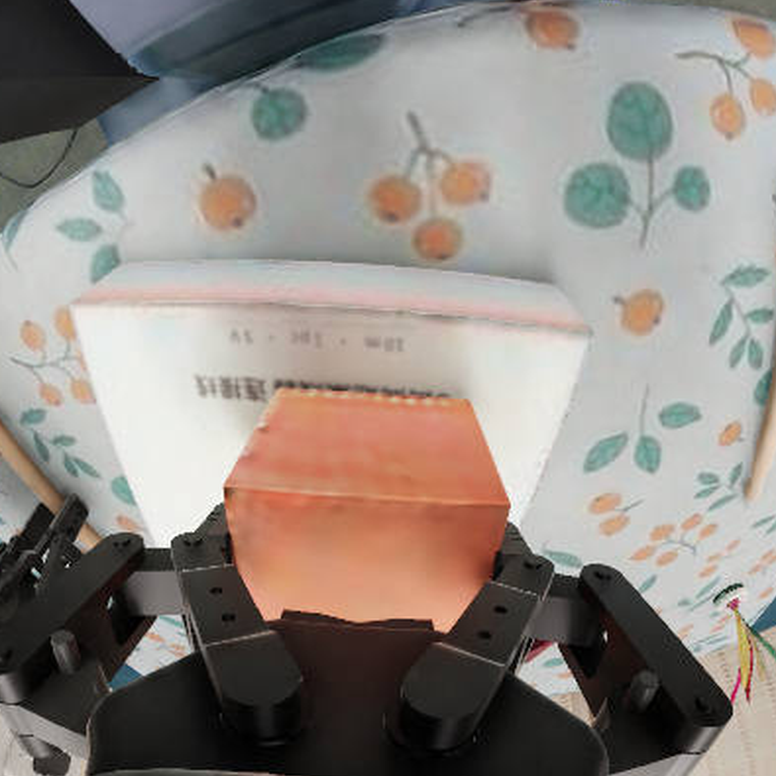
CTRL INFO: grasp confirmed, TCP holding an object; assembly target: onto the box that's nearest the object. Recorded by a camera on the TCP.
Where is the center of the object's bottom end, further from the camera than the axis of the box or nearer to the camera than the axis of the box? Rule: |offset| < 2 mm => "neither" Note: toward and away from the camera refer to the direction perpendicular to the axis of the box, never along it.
Nearer
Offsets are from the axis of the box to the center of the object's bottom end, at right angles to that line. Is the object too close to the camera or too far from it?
Too close
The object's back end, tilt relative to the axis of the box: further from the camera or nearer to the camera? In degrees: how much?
Nearer, 12°
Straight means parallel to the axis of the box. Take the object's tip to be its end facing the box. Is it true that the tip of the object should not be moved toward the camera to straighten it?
No
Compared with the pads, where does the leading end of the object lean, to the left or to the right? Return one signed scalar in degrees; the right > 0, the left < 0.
0
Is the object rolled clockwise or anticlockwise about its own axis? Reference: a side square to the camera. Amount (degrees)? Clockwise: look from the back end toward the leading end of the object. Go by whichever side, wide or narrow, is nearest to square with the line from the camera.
0°
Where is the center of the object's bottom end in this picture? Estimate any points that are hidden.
[369, 469]
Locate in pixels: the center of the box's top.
[317, 480]
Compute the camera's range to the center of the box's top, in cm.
20.2 cm
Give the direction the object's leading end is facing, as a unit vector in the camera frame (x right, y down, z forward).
[0.05, -0.43, 0.90]
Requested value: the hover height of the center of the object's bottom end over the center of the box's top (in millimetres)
8 mm
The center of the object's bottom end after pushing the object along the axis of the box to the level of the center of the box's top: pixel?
[370, 457]
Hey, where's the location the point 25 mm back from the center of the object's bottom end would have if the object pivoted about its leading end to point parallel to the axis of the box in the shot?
[365, 517]
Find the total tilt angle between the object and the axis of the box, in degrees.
12°
